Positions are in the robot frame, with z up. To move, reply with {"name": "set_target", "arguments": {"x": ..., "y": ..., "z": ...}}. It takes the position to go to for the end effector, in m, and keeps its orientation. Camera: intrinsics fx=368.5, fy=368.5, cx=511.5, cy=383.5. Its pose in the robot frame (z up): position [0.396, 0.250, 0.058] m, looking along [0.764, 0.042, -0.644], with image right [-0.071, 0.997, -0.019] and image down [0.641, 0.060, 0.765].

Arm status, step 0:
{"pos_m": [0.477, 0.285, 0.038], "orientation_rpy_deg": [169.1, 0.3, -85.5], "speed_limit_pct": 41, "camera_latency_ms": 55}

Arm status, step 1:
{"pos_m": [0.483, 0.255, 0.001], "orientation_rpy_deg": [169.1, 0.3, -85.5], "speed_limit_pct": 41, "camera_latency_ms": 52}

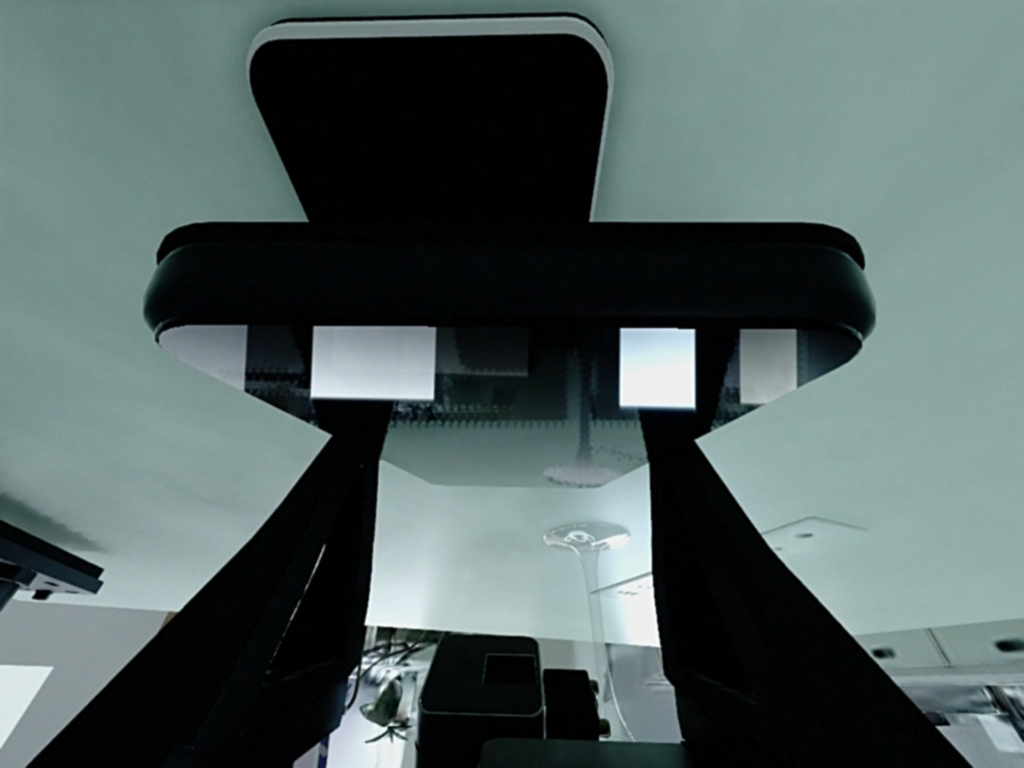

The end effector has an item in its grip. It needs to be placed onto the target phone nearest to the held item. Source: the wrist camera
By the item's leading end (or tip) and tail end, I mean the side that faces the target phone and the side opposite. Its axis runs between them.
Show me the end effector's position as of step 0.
[0.477, 0.285, 0.038]
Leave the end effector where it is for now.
{"name": "set_target", "arguments": {"x": 0.483, "y": 0.255, "z": 0.001}}
